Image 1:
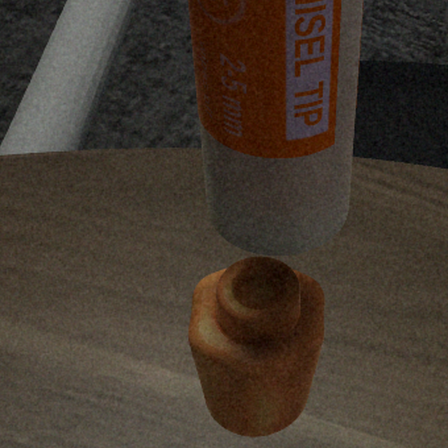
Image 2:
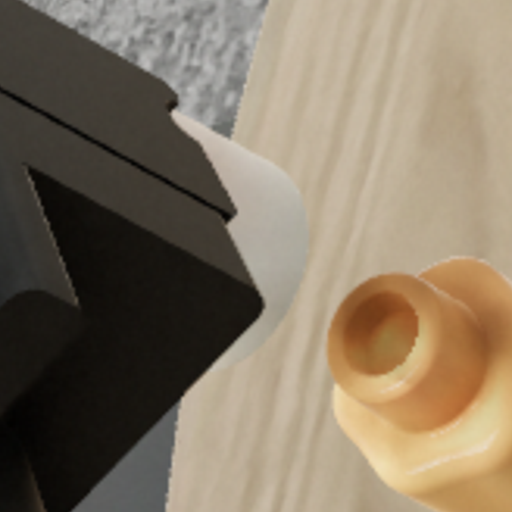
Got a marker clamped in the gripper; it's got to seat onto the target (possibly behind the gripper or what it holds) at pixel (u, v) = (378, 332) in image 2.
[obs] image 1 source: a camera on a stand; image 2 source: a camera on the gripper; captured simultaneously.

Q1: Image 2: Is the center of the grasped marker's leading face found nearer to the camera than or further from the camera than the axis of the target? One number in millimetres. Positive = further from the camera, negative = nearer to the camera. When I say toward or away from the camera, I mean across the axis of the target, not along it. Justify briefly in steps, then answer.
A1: Image 2: leading end at (226, 264), target at (378, 332)
Image 1: leading end at (279, 205), target at (258, 286)
Let g be the gap along the axis, d the offset away from image 2's camera, and s the offset downward in image 2
s ≈ 2.1 mm
In image 2 it looks 11.5 mm out along the axis: 0.72 g + 0.69 d - 0.01 s = 11.5
In image 1 it looks 2.4 mm across the axis (right is positive): 0.76 d - 0.65 s = 2.4
Solving: g = 11.3 mm, d = 5.0 mm
So: +5.0
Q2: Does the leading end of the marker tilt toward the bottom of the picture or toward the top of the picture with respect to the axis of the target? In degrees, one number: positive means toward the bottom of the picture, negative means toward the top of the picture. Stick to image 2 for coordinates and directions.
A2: -5
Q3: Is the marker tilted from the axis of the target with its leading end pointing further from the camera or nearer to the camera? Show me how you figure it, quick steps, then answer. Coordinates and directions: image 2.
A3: If it were straight, the marker would be seen about 50° from end-on
It's seen about 52° from end-on
Its rear end leans 52 - 50 = 2° further from the camera, so its leading end points nearer to the camera
So: nearer
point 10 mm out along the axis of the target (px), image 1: (259, 241)
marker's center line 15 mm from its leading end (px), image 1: (278, 115)
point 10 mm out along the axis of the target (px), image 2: (290, 273)
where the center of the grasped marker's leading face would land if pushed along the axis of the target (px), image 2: (324, 328)
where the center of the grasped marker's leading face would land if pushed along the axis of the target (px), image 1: (277, 257)
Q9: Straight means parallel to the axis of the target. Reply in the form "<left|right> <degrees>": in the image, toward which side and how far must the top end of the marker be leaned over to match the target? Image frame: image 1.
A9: right 2
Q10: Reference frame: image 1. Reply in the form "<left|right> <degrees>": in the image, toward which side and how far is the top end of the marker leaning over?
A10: left 2
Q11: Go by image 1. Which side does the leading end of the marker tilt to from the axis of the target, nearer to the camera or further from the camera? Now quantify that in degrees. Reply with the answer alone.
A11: nearer, 5 degrees
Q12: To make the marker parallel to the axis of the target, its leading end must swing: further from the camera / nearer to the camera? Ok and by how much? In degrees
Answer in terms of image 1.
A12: further, 5 degrees
